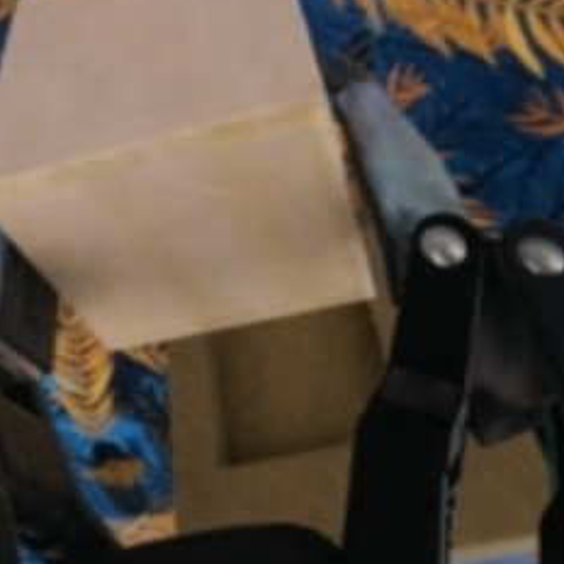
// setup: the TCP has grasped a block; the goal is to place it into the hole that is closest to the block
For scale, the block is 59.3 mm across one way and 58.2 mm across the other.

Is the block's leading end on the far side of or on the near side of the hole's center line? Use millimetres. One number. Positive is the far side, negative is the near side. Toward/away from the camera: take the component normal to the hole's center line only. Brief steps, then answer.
Leading end at [226, 217], hole at [293, 358]
Gap along the axis ≈ 94.3 mm
Pushed straight in, it lands at [298, 374]
Its miss has a component of 16.9 px to the near side
Scale that way ≈ 2.85 px/mm
Offset = 16.9 / 2.85 = 5.9 mm
Answer: -5.9
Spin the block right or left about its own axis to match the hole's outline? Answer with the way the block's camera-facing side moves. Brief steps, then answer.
Across its leading end, its midline runs from [114, 244] to [344, 189]
Matched to the hole, that would run from [114, 246] to [344, 186]
So it's rolled about 2° left
Answer: Right
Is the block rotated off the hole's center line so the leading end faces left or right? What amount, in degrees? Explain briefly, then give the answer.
Leading end at [226, 217]
50 mm back along its center line: [156, 71]
If it were straight, that would be at [158, 72]
The difference has a component of 1.2 px left
At about 5.09 px/mm, that's 1.2 / 5.09 = 0.2 mm
Its tail end leans asin(0.2 / 50) = 0° that way
Answer: 0°
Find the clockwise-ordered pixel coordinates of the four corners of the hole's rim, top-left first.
[201, 301], [357, 263], [409, 431], [218, 469]
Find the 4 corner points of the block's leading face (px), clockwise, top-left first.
[118, 159], [321, 106], [376, 298], [109, 353]
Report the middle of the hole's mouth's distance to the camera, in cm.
24.7 cm
